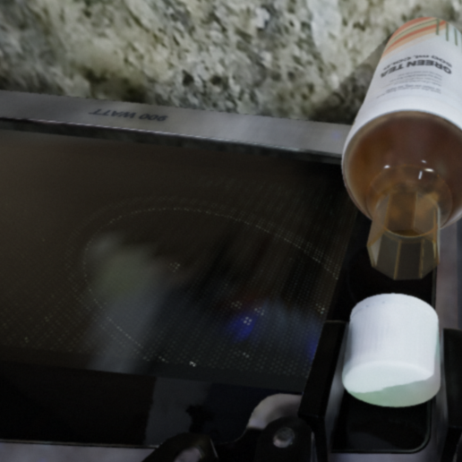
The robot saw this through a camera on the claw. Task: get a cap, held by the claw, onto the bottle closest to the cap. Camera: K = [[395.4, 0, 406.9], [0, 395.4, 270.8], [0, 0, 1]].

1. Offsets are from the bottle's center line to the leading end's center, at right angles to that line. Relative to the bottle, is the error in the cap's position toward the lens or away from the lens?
Away from the lens
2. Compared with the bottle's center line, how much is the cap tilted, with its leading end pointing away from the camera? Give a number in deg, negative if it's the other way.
-5
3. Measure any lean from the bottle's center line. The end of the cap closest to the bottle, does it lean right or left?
It leans left.
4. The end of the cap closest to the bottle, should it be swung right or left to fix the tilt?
It should be swung right.
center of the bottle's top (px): [403, 254]
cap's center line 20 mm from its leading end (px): [389, 374]
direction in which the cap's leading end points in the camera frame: [0.05, -0.75, 0.66]
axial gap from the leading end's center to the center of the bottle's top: 16.4 mm
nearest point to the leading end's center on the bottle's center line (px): [399, 289]
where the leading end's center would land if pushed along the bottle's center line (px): [398, 286]
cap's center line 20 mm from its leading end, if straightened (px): [387, 371]
